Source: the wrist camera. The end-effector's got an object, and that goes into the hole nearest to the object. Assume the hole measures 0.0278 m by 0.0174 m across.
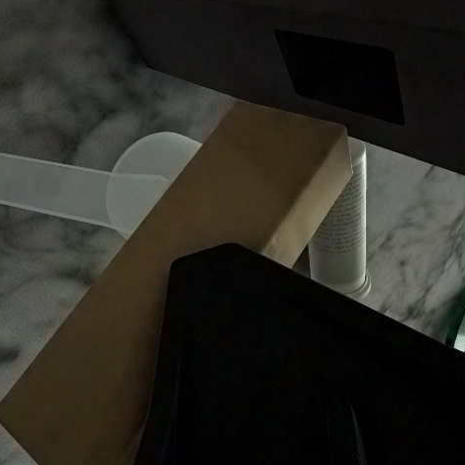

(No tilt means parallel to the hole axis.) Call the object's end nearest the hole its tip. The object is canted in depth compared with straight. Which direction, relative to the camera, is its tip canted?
Away from the camera

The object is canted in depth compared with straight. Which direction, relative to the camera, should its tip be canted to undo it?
Toward the camera

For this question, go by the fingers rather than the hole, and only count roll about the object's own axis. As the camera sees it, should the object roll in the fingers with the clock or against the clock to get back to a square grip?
against the clock

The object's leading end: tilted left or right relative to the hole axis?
Left

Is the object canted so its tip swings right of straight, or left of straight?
Left

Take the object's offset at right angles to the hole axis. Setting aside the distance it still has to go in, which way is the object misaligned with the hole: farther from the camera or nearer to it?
Farther

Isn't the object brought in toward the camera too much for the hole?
No

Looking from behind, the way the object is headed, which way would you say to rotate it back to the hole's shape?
Counterclockwise.

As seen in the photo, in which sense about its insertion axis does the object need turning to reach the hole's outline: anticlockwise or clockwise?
anticlockwise
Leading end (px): (295, 135)
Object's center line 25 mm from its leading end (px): (226, 230)
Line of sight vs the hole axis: 57 degrees
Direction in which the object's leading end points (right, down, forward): [0.57, -0.77, 0.27]
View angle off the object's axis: 58 degrees
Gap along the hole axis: 12.1 mm
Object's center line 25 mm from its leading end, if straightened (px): (211, 222)
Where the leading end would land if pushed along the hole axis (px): (333, 95)
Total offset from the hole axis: 6.0 mm
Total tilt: 10 degrees
